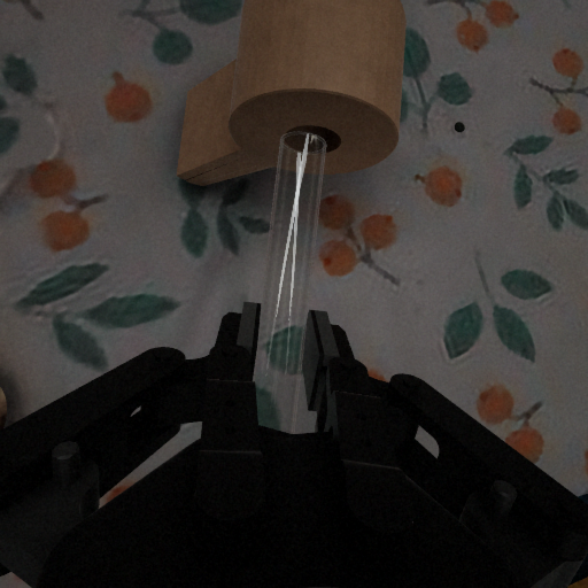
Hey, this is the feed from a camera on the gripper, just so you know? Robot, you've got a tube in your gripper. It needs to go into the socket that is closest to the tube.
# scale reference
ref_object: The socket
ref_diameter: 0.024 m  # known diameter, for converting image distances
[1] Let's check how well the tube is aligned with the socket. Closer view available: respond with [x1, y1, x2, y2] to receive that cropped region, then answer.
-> [180, 50, 430, 300]
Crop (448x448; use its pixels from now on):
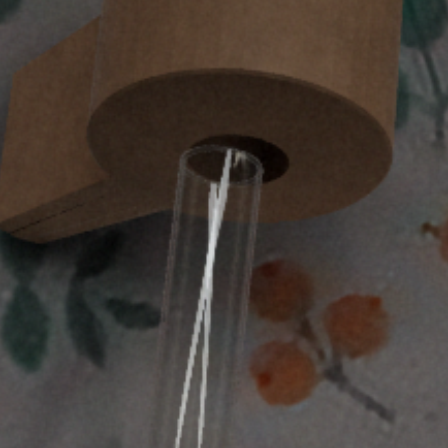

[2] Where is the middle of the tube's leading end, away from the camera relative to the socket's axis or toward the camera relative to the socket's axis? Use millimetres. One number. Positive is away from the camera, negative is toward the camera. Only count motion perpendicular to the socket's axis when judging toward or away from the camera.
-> 0.0
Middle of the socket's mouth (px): (237, 161)
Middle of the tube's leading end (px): (221, 164)
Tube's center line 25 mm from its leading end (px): (209, 268)
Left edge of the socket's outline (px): (186, 156)
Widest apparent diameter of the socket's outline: 103 px
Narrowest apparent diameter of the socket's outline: 50 px
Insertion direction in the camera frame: [0.09, -0.99, 0.13]
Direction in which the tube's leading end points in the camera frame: [0.11, -0.99, 0.11]
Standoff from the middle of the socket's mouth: 1.2 mm
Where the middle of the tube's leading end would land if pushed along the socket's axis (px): (221, 159)
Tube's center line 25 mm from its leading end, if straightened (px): (211, 267)
